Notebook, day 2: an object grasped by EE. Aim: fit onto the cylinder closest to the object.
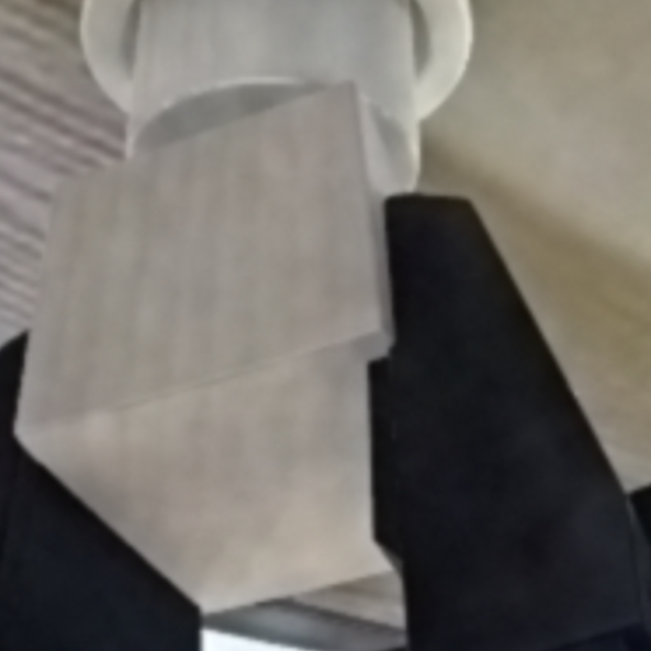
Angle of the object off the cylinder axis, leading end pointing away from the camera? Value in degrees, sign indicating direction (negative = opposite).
15.4
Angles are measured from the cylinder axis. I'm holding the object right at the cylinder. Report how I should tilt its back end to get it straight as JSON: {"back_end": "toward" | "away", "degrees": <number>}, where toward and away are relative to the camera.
{"back_end": "away", "degrees": 15.4}
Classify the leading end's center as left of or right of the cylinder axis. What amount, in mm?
left, 0.7 mm
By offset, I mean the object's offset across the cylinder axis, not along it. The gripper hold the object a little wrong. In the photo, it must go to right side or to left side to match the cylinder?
Right side
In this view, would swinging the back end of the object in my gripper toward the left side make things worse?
No
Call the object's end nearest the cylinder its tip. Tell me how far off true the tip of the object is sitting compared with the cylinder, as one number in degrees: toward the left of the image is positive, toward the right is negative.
2.2°
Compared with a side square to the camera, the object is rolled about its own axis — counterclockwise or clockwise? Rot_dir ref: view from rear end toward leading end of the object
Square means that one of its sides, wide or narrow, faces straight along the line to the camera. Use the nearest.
counterclockwise
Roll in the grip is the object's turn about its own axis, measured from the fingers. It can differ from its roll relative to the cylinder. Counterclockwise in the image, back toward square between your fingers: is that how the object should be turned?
Yes
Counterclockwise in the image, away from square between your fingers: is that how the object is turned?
No
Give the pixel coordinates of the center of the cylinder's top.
(272, 174)
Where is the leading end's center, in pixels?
(262, 244)
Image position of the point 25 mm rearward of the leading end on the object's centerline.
(268, 454)
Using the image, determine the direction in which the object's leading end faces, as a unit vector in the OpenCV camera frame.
[0.01, -0.58, 0.81]
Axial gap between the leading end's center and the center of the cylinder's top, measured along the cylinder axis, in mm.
8.5 mm
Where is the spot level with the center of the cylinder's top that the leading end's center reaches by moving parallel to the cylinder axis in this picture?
(265, 171)
